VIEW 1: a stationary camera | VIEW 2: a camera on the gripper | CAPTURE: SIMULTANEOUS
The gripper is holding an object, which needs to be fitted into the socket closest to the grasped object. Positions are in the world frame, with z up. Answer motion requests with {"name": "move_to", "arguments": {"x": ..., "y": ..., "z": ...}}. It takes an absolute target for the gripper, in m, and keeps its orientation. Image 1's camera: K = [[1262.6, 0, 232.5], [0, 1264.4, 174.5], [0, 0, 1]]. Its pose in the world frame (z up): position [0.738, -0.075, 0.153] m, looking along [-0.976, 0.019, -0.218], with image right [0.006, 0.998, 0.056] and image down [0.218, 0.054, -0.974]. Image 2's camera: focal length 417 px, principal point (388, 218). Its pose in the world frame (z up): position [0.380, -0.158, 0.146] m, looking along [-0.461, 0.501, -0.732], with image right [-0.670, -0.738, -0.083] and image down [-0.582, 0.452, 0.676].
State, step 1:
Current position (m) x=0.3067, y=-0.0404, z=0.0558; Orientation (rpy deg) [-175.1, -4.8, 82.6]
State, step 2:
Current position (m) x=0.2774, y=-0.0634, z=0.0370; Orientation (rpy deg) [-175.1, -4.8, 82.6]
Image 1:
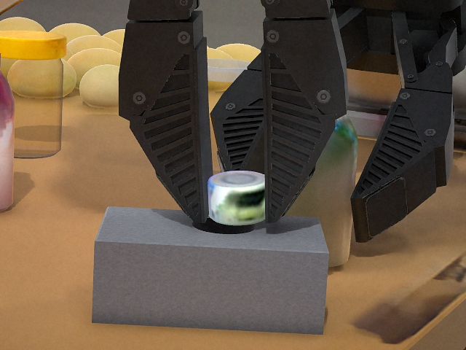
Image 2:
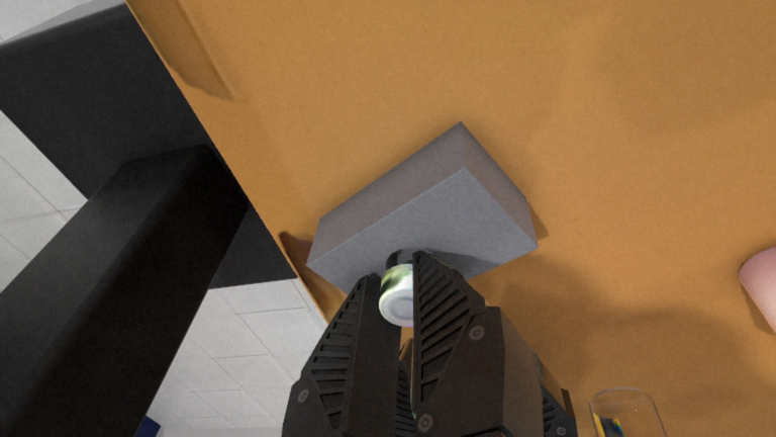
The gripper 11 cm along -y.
{"name": "move_to", "arguments": {"x": 0.2774, "y": -0.1734, "z": 0.0370}}
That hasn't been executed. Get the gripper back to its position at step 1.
{"name": "move_to", "arguments": {"x": 0.3067, "y": -0.0404, "z": 0.0558}}
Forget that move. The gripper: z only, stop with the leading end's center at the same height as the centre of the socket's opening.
{"name": "move_to", "arguments": {"x": 0.2774, "y": -0.0634, "z": 0.0341}}
